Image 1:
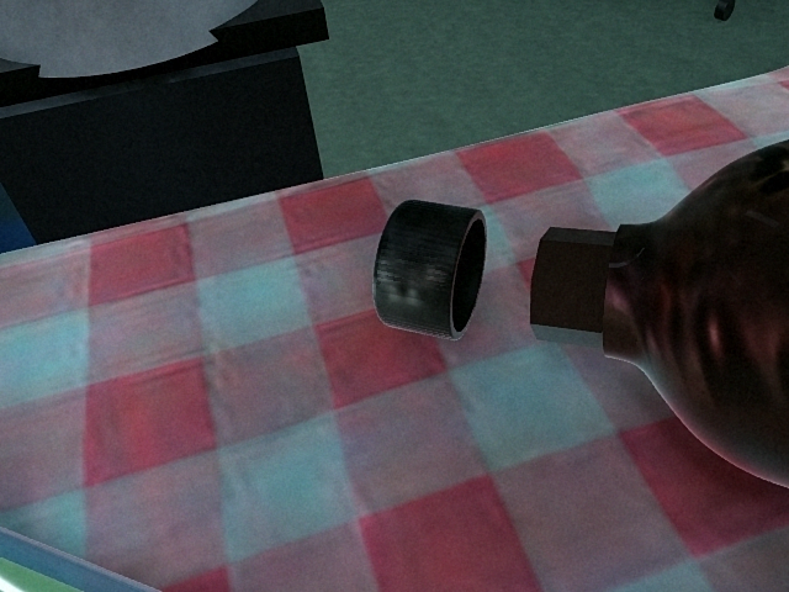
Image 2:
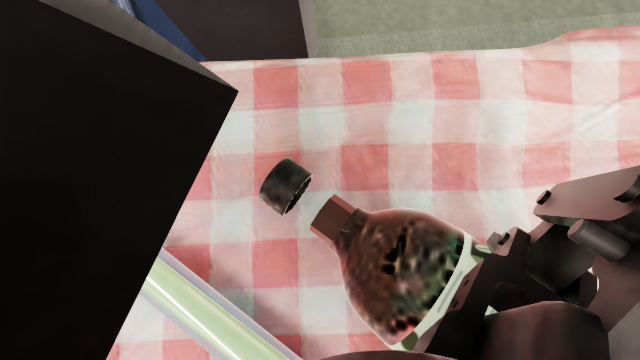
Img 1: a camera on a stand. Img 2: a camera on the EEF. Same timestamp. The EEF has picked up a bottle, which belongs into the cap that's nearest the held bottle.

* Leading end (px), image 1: (543, 283)
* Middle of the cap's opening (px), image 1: (469, 275)
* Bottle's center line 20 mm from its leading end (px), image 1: (644, 293)
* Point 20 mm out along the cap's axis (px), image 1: (563, 292)
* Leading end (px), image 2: (322, 211)
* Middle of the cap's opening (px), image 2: (298, 195)
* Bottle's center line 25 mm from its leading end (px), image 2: (361, 239)
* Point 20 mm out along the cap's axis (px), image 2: (328, 216)
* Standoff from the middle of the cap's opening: 15.8 mm
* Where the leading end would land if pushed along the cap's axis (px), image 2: (298, 195)
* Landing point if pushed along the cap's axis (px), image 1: (469, 270)
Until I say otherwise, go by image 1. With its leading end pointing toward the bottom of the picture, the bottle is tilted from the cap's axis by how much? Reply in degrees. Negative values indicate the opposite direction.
4.3
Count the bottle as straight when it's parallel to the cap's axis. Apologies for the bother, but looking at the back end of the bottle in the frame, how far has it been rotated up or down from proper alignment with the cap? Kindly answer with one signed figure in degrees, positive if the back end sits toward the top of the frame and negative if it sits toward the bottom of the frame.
+4.3°
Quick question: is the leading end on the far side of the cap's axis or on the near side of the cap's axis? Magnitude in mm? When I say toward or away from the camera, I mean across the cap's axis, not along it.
0.9 mm to the near side
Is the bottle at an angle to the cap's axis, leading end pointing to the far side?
Yes
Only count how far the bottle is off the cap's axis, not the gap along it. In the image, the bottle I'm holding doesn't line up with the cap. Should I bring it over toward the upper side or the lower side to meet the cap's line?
lower
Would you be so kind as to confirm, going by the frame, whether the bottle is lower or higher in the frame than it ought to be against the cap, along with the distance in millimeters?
Higher, 1.2 mm
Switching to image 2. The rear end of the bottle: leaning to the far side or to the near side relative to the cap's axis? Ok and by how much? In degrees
6.5 deg to the near side
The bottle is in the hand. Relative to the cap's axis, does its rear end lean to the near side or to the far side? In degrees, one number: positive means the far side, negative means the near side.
-6.5
